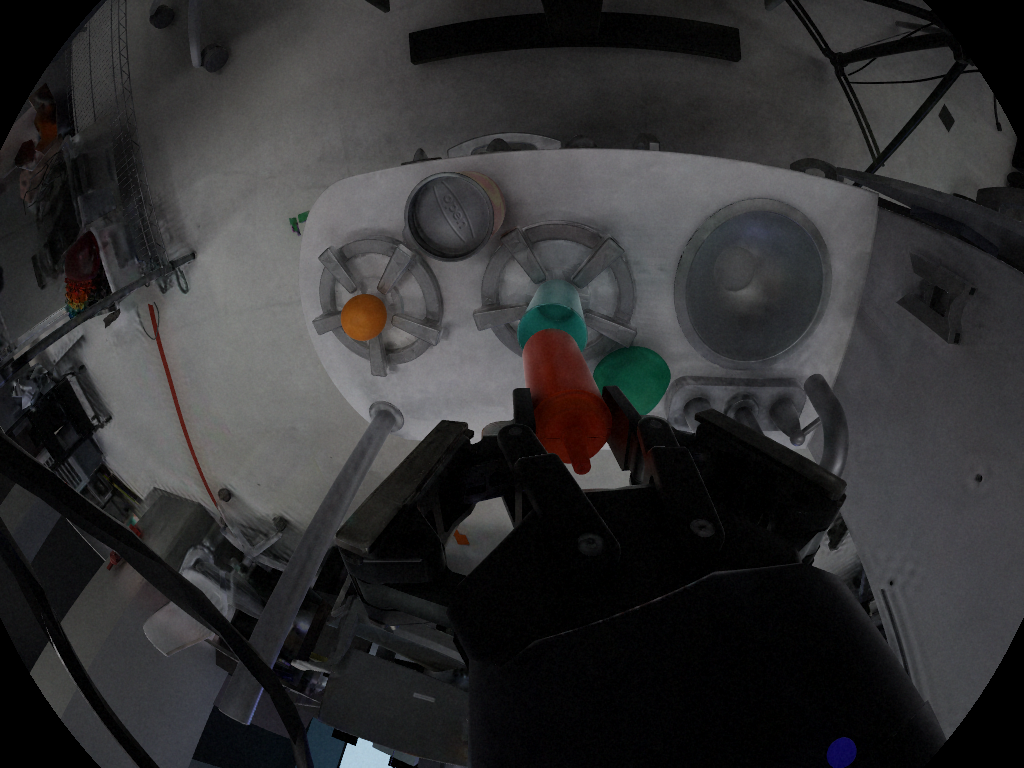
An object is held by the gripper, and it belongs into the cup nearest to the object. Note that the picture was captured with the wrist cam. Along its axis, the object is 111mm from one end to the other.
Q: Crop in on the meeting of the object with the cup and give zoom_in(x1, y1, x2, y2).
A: zoom_in(390, 190, 690, 490)
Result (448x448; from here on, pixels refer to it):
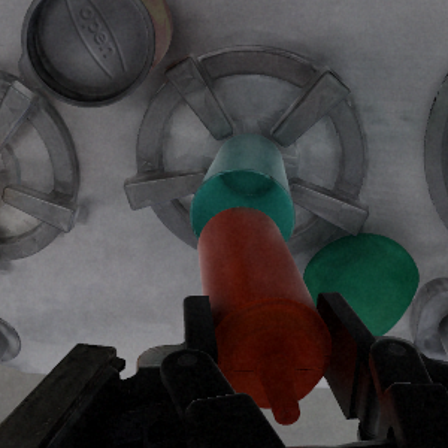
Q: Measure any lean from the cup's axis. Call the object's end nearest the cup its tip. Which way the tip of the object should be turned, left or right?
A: It should be turned to the right.
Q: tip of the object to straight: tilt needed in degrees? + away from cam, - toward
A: -10°
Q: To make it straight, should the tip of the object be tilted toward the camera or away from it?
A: The tip should be tilted 10° toward the camera.
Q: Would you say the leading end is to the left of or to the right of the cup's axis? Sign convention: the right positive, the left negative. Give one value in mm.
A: 0.8
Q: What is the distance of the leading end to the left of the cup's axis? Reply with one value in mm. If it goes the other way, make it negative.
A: -0.8
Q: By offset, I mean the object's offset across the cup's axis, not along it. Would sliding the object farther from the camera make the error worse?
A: No
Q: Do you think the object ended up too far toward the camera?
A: Yes
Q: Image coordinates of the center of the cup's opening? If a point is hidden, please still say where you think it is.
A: [242, 217]
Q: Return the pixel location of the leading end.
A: [240, 246]
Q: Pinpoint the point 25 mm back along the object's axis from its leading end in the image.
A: [247, 270]
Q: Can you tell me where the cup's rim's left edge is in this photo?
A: [191, 211]
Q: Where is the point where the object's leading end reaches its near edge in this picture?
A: [244, 206]
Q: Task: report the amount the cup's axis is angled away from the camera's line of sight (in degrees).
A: 27
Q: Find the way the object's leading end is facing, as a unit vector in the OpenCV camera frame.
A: [-0.01, -0.42, 0.91]
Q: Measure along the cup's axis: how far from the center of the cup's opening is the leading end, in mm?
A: 30.9 mm
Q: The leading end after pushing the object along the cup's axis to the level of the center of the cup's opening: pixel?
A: [244, 213]
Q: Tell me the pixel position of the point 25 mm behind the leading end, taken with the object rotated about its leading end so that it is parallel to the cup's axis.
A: [235, 279]
